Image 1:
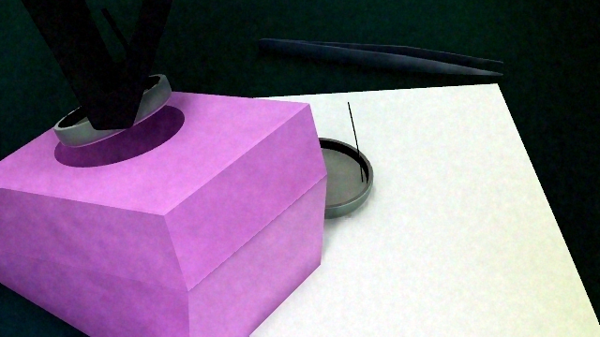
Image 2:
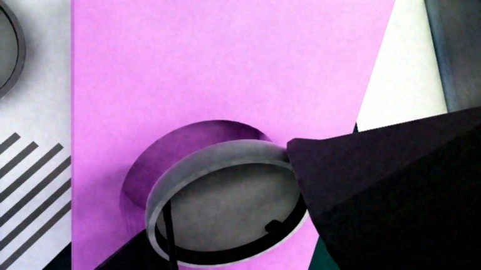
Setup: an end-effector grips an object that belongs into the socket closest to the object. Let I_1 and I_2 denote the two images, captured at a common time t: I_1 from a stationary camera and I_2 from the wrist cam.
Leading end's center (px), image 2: (227, 195)
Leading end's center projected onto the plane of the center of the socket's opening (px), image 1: (125, 139)

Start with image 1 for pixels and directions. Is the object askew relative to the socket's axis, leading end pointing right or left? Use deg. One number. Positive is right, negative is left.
8
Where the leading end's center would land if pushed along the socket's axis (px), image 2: (220, 181)
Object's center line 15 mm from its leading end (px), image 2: (240, 237)
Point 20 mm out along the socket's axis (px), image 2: (227, 240)
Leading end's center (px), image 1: (119, 121)
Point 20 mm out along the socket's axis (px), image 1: (104, 89)
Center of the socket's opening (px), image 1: (119, 134)

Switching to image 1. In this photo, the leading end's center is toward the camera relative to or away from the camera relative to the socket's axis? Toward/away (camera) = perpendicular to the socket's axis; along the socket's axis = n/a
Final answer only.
Toward

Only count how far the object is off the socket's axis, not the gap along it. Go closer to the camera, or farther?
Farther.

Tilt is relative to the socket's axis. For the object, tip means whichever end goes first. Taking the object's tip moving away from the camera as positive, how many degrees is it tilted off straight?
-11°
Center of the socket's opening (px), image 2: (208, 197)
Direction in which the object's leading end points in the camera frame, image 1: [0.40, 0.87, 0.27]
